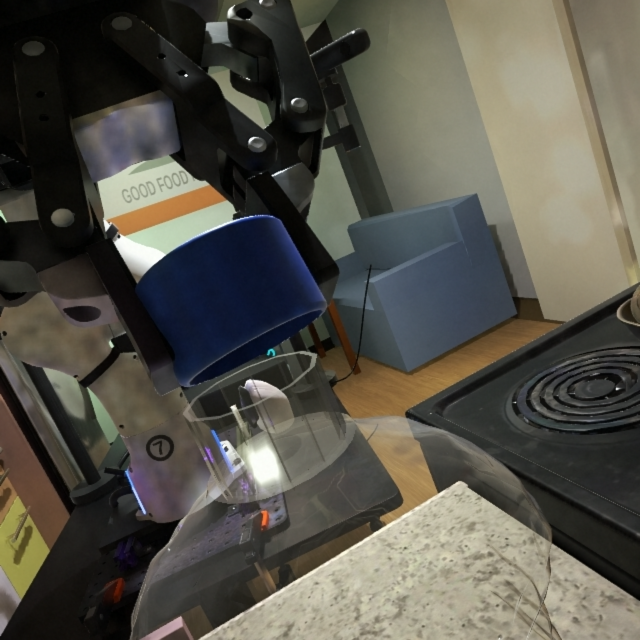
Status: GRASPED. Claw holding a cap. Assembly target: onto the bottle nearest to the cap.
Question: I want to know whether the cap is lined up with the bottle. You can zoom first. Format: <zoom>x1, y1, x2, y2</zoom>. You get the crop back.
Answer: <zoom>80, 220, 350, 490</zoom>
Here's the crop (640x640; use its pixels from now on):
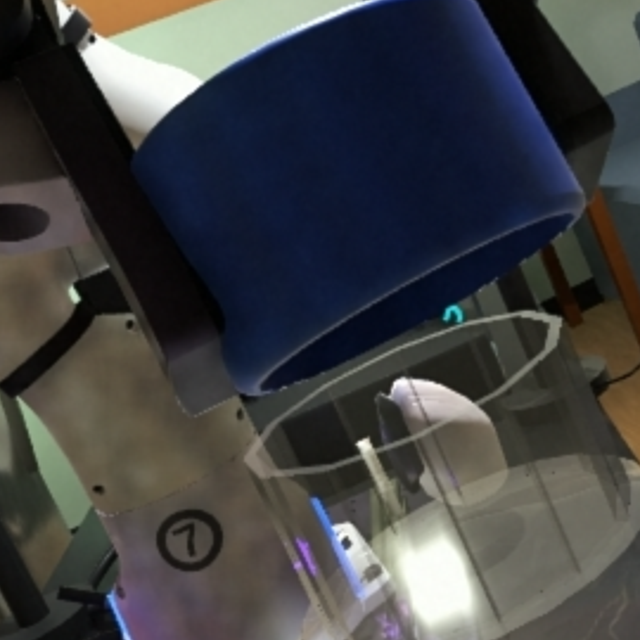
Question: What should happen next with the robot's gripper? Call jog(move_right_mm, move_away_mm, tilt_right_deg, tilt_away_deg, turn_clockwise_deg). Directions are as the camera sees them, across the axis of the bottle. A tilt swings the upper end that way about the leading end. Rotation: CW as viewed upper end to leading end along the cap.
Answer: jog(-5.1, -1.9, 5, -19, 0)
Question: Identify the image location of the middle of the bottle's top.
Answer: [405, 387]
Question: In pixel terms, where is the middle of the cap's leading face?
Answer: [421, 303]
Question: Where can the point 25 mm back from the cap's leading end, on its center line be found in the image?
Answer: [310, 103]
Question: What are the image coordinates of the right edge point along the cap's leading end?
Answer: [590, 210]
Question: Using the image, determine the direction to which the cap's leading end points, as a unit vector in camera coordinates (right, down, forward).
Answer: [0.49, 0.86, -0.10]
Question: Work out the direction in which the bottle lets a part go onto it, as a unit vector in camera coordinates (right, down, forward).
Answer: [0.37, 0.91, 0.20]
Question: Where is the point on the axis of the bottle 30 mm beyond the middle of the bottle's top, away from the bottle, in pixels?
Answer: [288, 125]
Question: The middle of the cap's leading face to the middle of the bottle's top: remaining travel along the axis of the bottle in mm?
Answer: 7.2 mm
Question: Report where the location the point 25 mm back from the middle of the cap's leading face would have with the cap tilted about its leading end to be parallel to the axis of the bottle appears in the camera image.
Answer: [326, 85]
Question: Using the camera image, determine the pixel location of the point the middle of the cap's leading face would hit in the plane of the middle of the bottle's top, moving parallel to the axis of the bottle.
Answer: [447, 363]
